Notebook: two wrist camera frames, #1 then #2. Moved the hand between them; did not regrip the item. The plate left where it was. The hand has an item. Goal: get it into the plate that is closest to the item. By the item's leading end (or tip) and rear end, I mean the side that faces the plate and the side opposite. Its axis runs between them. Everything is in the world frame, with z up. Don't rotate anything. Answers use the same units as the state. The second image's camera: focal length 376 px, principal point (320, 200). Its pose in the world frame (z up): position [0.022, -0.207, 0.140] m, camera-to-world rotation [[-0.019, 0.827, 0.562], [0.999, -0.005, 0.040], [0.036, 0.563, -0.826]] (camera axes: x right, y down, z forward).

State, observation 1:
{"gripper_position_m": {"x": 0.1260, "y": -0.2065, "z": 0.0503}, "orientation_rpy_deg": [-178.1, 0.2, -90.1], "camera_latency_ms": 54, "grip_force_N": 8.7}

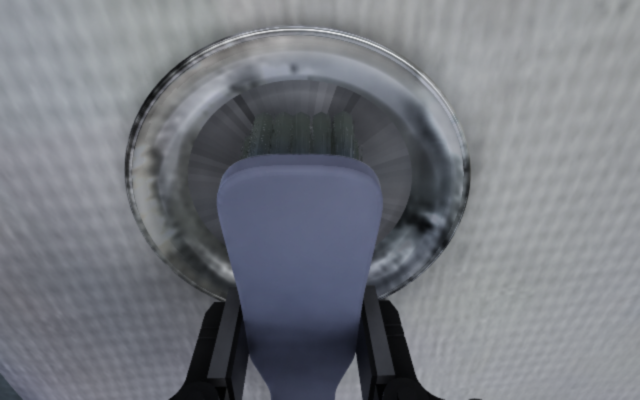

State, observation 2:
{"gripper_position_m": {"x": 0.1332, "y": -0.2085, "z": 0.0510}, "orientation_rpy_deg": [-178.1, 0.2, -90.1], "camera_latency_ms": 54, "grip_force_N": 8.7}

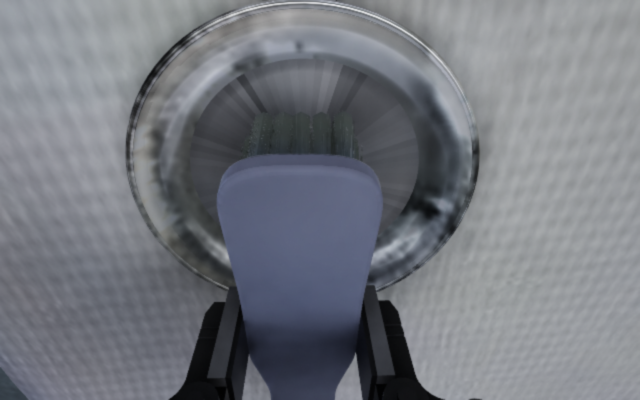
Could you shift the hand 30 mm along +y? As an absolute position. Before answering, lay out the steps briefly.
Now at {"x": 0.1332, "y": -0.2085, "z": 0.0510}
Move by {"x": 0.0000, "y": 0.0300, "z": 0.0000}
x: 0.1332 + 0.0000 = 0.1332
y: -0.2085 + 0.0300 = -0.1785
z: 0.0510 + 0.0000 = 0.0510
=> {"x": 0.1332, "y": -0.1785, "z": 0.0510}

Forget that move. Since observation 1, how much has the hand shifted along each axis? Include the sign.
{"x": 0.0072, "y": -0.0020, "z": 0.0007}
